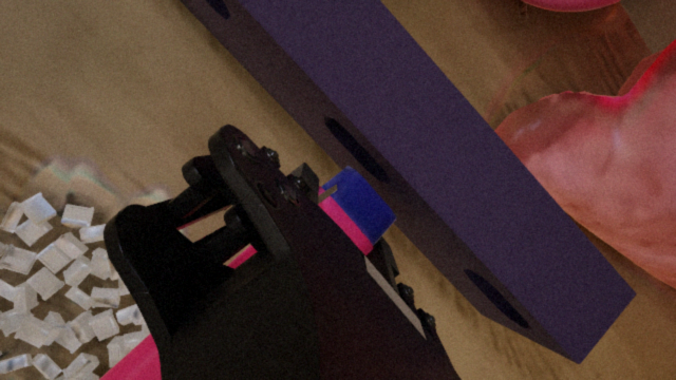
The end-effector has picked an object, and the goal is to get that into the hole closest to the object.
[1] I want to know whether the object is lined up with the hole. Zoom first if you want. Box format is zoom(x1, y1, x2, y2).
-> zoom(250, 110, 490, 350)
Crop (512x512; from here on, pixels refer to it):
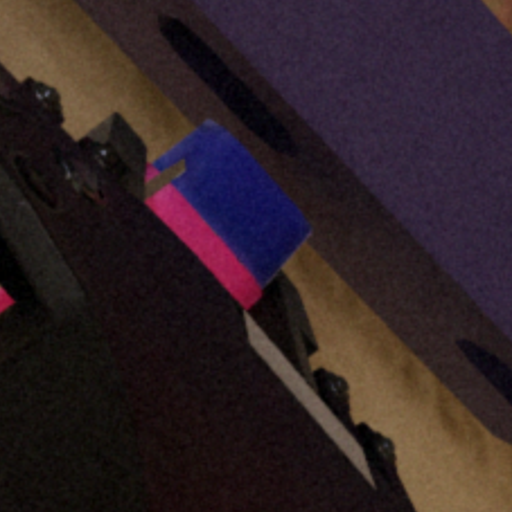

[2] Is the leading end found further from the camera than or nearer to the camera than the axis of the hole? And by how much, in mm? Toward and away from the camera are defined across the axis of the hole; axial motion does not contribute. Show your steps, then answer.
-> Leading end at (259, 177), hole at (227, 87)
Gap along the axis ≈ 6.3 mm
Pushed straight in, it lands at (288, 147)
Its miss has a component of 0.3 px further from the camera
Scale that way ≈ 1.61 px/mm
Offset = 0.3 / 1.61 = 0.2 mm
Final answer: 0.2 mm further

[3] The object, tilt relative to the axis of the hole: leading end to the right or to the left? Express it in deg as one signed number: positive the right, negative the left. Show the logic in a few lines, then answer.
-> Leading end at (259, 177)
10 mm back along its center line: (210, 223)
If it were straight, that would be at (212, 225)
The difference has a component of 2.9 px to the left
At about 6.84 px/mm, that's 2.9 / 6.84 = 0.4 mm
Its tail end leans asin(0.4 / 10) = 2° that way, so its leading end points to the right
Final answer: 2

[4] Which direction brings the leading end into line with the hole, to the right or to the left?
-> left

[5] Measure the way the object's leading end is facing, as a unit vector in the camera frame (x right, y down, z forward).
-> [0.72, -0.68, 0.15]

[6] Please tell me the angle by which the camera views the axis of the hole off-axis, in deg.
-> 76

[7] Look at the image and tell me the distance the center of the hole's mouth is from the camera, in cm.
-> 14.8 cm

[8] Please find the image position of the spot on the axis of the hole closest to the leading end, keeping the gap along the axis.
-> (197, 116)
